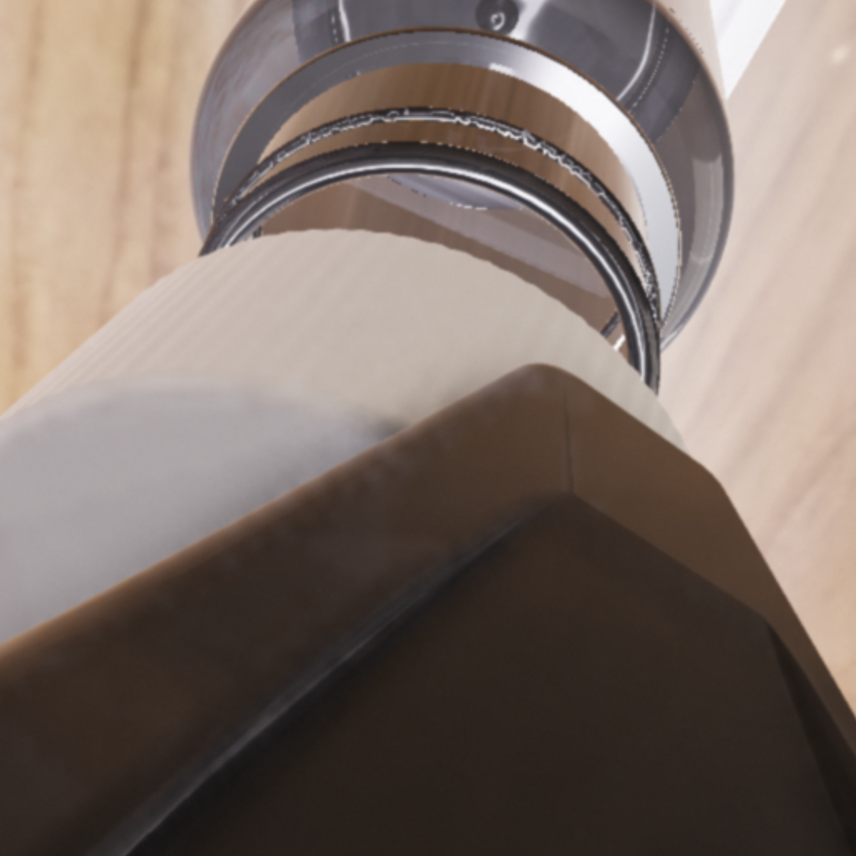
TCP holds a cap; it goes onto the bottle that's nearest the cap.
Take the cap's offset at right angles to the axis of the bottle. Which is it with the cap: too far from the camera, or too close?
Too close to the camera, 2.5 mm.
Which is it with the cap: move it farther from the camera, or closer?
Move it farther from the camera, 2.5 mm.
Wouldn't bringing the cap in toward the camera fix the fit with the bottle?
No
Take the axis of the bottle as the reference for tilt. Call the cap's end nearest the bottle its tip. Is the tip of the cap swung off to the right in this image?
Yes.
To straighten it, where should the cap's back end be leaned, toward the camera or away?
It should be leaned away from the camera.
